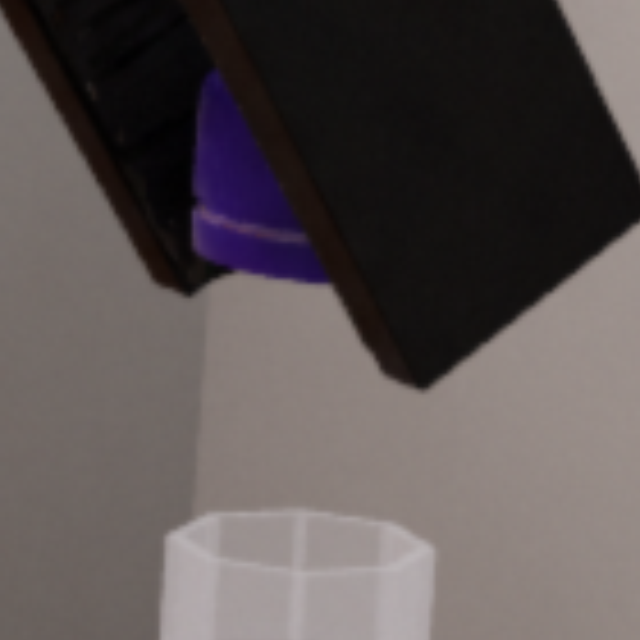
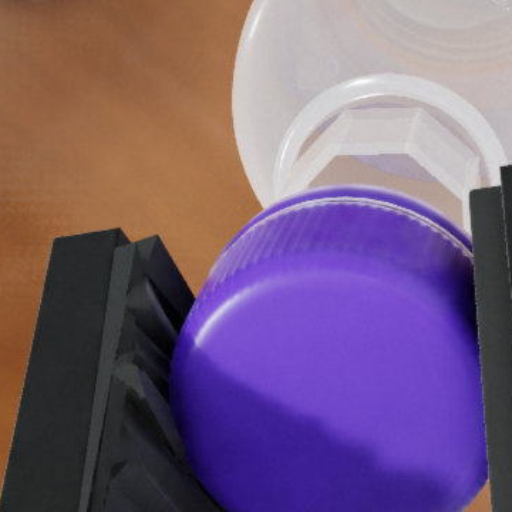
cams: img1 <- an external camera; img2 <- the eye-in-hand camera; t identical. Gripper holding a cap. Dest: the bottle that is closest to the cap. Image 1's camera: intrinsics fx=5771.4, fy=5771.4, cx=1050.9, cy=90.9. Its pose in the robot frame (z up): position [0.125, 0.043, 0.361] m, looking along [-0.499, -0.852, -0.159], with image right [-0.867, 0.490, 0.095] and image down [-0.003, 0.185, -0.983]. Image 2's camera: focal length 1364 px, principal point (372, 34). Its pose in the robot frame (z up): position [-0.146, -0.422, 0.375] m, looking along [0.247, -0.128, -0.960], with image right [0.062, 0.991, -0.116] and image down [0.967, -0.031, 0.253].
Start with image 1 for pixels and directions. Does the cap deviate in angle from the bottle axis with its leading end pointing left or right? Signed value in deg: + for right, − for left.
1
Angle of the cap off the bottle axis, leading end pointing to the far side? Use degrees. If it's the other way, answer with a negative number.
0
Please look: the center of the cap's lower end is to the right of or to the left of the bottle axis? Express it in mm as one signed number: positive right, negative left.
3
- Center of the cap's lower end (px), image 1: (354, 254)
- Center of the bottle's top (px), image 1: (300, 540)
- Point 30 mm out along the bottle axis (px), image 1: (324, 226)
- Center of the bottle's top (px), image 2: (376, 236)
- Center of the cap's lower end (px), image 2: (357, 324)
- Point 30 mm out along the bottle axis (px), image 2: (341, 360)
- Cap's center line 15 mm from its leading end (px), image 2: (335, 405)
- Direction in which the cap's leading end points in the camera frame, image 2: [0.12, -0.27, 0.96]
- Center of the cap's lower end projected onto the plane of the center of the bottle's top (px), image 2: (387, 216)
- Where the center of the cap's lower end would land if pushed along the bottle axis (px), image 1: (331, 543)
